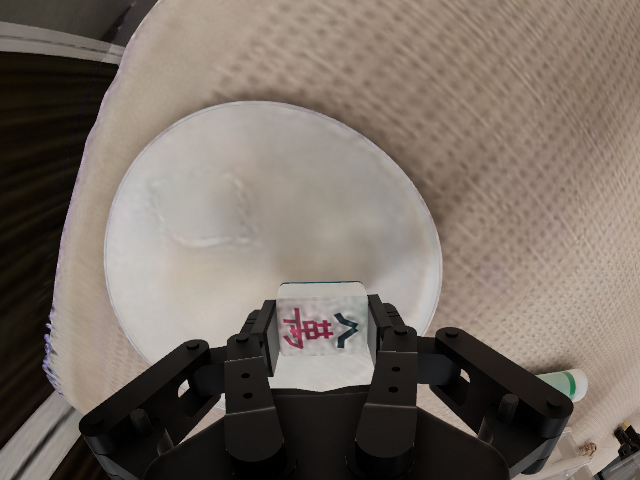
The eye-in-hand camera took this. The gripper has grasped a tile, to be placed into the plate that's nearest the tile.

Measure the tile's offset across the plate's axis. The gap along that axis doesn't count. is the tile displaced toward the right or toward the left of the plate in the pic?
toward the right
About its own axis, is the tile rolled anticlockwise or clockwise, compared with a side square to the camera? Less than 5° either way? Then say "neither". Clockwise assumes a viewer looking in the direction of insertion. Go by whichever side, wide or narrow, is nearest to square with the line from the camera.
neither
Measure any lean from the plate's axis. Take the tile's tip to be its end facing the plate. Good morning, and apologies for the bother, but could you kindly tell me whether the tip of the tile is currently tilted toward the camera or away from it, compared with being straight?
Away
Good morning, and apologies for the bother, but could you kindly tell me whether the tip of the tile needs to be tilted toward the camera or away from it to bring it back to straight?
Toward
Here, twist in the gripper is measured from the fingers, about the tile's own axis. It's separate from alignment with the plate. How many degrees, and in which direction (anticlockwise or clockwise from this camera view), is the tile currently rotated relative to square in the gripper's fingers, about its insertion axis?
2°, clockwise
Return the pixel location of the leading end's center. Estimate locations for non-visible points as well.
[322, 310]
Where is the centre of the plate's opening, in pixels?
[258, 284]
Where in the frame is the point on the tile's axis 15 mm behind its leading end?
[323, 324]
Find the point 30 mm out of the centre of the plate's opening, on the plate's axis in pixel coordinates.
[248, 315]
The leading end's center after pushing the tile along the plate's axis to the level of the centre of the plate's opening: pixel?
[321, 292]
